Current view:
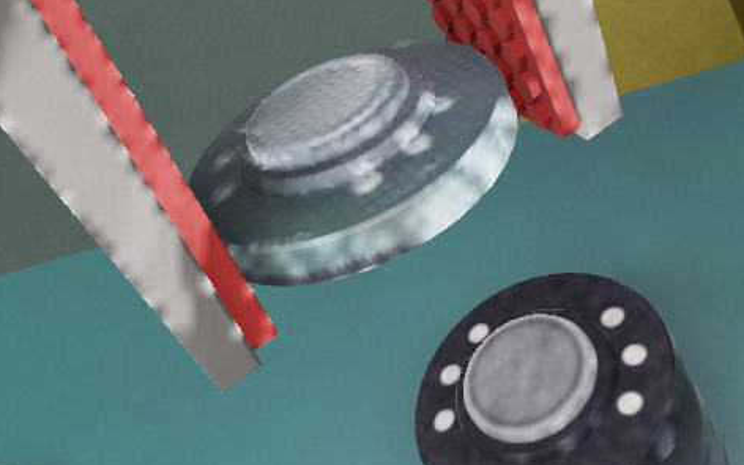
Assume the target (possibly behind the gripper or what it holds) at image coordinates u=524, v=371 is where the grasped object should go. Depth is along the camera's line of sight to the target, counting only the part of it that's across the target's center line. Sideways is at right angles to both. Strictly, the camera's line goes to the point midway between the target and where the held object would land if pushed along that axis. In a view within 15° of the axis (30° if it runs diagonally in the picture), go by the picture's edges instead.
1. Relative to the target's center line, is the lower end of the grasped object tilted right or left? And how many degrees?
left, 11°

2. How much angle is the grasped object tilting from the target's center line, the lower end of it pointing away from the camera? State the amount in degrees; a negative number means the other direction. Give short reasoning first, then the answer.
If it were straight, the grasped object would be seen about 49° from end-on
It's seen about 60° from end-on
Its upper end leans 60 - 49 = 11° away from the camera, so its lower end points toward the camera
So: -11

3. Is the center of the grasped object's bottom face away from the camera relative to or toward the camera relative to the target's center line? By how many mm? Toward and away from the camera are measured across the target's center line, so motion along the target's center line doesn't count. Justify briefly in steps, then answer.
Lower end at (358, 174), target at (524, 371)
Gap along the axis ≈ 39.4 mm
Pushed straight on, it lands at (505, 355)
Its miss has a component of 25.3 px away from the camera
Scale that way ≈ 6.17 px/mm
Offset = 25.3 / 6.17 = 4.1 mm
So: away, 4.1 mm

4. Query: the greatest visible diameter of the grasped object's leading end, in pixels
338 px

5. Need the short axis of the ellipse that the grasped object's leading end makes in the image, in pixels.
170 px

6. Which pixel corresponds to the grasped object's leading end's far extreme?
(305, 116)

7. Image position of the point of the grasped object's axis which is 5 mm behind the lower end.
(340, 137)

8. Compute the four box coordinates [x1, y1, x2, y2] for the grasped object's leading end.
[206, 76, 518, 288]

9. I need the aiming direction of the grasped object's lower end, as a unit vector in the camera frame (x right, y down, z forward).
[0.35, 0.74, 0.57]

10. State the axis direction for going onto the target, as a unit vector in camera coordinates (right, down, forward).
[0.43, 0.54, 0.73]

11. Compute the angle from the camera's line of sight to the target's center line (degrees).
38°

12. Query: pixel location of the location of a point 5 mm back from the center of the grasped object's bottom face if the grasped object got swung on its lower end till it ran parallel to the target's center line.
(335, 146)
